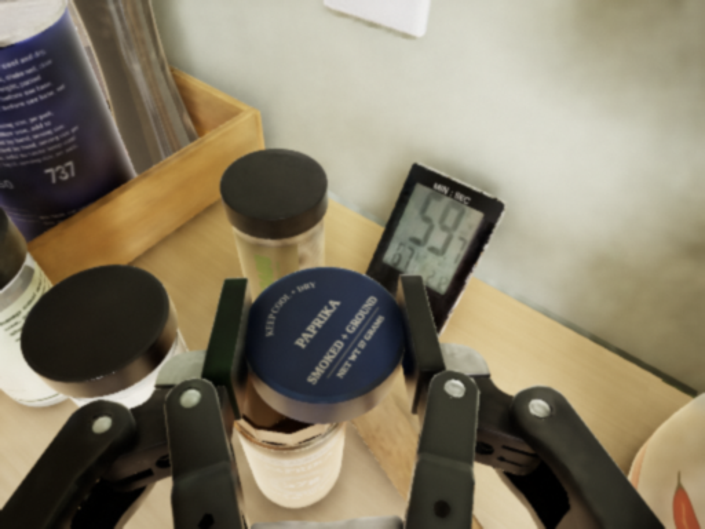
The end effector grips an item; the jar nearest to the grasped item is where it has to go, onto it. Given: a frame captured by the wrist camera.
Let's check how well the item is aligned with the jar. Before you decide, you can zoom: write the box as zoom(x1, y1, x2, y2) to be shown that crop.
zoom(150, 189, 490, 529)
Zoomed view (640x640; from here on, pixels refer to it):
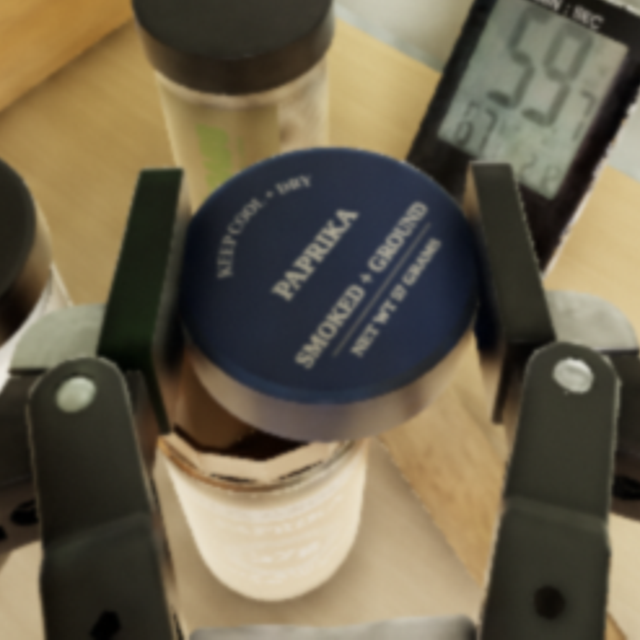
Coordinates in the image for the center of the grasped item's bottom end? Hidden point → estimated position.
(329,302)
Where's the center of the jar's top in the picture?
(258,341)
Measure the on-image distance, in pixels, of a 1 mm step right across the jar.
5.5
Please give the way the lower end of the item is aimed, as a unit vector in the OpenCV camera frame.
[-0.03, 0.67, 0.74]
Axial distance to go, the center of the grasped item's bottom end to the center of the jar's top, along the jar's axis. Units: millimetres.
13.2 mm
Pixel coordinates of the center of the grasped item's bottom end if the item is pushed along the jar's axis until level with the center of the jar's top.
(329,338)
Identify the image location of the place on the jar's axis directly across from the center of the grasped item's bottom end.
(253,305)
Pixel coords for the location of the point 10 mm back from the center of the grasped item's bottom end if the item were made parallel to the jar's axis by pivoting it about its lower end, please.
(329,272)
